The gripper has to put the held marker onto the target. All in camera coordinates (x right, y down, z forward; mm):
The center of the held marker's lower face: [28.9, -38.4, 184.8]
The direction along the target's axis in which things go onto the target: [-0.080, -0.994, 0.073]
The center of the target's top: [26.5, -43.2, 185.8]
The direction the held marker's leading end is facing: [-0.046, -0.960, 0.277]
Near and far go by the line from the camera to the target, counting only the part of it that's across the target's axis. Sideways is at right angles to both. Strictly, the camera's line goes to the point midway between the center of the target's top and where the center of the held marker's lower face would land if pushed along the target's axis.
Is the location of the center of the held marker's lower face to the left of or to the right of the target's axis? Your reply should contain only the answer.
Right

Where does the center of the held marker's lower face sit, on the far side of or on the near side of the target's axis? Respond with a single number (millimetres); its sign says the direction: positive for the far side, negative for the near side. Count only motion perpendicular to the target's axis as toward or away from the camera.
-0.3

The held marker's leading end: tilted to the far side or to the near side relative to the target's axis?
Far side
